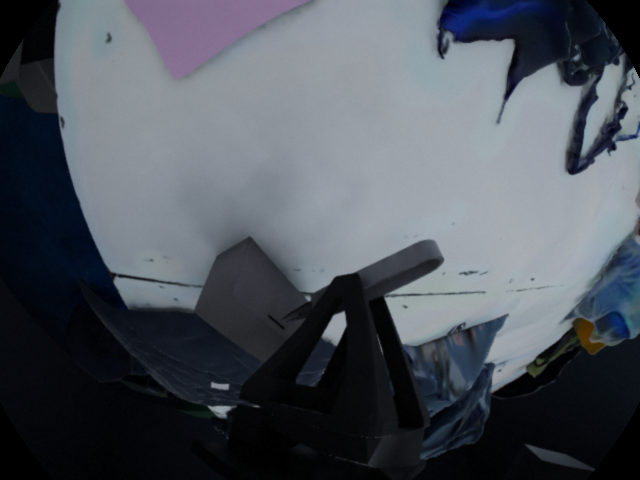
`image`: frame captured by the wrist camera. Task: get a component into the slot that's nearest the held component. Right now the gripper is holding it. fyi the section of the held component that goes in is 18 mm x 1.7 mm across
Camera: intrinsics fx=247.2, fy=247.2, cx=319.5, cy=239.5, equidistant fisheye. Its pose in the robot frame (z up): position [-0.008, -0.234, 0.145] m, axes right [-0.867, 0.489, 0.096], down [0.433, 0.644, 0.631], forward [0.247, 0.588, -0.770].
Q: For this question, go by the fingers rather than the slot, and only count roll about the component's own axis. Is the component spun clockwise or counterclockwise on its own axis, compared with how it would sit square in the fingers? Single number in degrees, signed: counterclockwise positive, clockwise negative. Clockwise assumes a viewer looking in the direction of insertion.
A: 7

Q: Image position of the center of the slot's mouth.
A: [276, 322]

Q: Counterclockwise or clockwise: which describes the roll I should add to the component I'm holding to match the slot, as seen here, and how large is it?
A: Clockwise, 15°.

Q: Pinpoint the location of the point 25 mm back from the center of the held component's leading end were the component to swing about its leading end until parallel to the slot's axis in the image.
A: [315, 308]

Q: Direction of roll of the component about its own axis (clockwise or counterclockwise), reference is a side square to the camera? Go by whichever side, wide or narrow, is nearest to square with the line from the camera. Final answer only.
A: clockwise

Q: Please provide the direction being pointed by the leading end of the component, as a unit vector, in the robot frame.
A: [0.99, 0.12, -0.09]

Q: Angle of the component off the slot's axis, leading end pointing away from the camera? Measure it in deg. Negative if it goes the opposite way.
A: 9

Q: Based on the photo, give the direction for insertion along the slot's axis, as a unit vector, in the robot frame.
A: [1.00, 0.00, 0.00]

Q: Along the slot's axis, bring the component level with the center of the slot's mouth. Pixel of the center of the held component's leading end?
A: [276, 323]

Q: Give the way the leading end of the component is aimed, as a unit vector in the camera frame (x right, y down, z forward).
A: [-0.81, 0.45, 0.38]

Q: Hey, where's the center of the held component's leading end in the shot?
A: [282, 321]

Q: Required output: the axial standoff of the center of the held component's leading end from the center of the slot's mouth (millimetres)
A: 5

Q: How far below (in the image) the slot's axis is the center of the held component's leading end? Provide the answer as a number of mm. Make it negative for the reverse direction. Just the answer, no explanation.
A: 0

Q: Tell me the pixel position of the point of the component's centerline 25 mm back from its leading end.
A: [312, 309]
